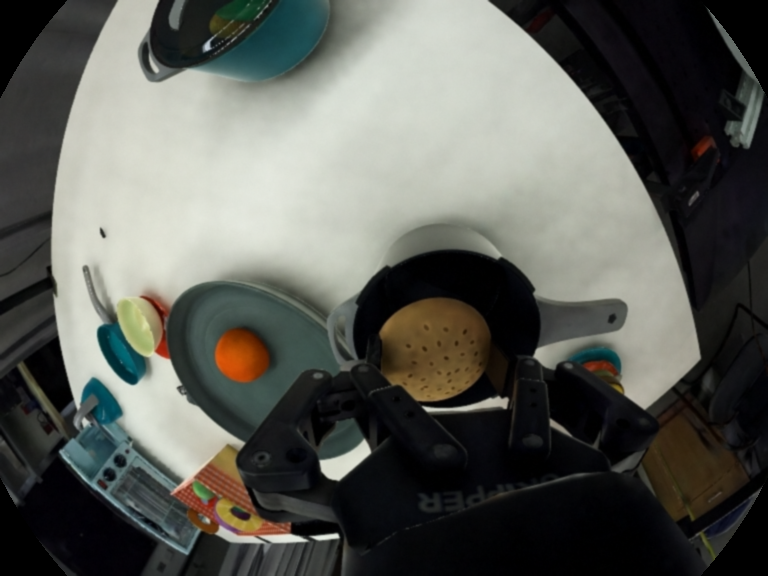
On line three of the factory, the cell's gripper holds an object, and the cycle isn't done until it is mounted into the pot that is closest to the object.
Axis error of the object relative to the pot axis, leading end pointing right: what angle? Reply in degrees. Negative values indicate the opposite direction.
-6

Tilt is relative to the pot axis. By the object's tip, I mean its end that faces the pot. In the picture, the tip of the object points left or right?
left

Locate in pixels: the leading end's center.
(433, 348)

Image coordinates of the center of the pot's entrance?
(448, 342)

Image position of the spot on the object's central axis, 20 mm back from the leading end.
(437, 371)

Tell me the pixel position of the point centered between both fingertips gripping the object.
(432, 345)

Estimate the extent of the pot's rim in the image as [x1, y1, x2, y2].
[355, 252, 538, 405]

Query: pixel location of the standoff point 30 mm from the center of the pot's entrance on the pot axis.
(451, 376)

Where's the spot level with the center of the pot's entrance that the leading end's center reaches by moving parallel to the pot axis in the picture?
(432, 344)
